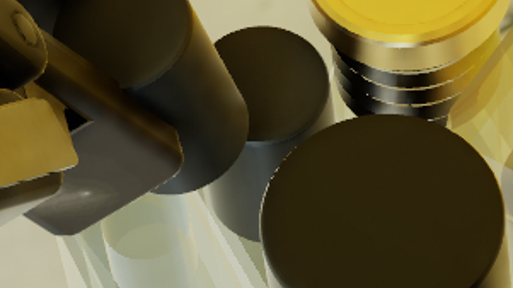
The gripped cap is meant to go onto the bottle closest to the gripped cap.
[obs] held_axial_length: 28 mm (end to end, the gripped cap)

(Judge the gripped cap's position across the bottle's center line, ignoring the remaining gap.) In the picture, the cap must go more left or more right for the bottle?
More left
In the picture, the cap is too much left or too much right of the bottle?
Too much right
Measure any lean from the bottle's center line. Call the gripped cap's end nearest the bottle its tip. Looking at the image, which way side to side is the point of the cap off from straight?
Right
